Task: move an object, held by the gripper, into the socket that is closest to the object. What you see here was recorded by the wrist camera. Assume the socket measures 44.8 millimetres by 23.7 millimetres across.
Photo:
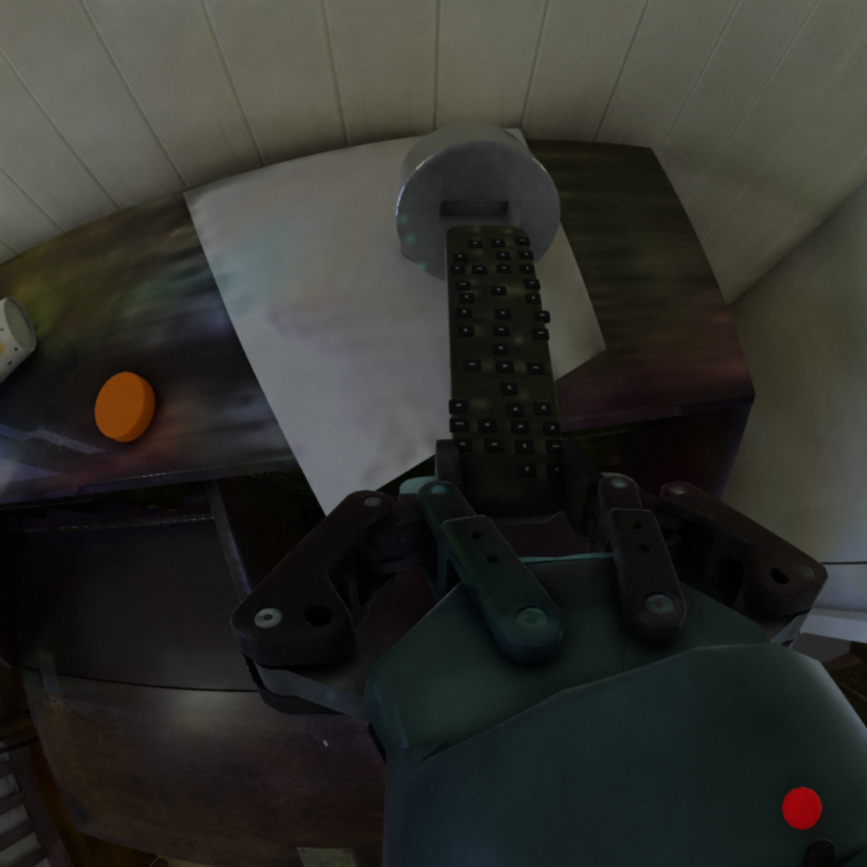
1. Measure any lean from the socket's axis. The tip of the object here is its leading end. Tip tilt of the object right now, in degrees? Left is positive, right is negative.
-8°
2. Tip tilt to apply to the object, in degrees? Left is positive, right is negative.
+8°
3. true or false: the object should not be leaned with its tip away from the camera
false
